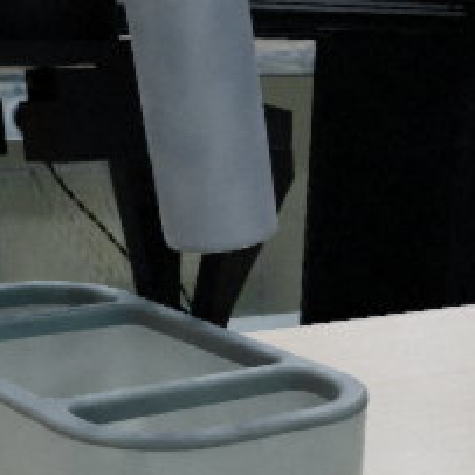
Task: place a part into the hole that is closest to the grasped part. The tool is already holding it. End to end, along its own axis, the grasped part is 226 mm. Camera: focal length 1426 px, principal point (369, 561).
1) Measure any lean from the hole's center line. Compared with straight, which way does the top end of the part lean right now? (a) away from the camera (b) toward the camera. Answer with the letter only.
b
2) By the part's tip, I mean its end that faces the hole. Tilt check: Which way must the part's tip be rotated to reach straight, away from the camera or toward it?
The tip must be rotated 3.3° toward the camera.
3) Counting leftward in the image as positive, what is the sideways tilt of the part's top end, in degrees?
8.9°
